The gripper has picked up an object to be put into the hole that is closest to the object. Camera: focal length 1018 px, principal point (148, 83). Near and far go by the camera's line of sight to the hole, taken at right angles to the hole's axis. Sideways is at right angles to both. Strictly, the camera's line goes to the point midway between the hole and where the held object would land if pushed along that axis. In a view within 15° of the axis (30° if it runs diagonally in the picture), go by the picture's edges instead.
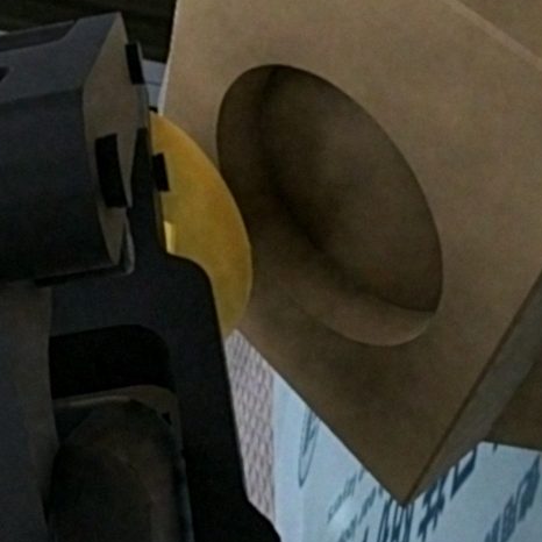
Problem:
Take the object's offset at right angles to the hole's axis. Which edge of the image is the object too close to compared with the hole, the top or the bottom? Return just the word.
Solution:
top
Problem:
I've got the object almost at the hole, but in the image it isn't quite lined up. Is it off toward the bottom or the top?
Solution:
top
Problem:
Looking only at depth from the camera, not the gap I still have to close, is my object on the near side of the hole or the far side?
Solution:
It's on the far side.
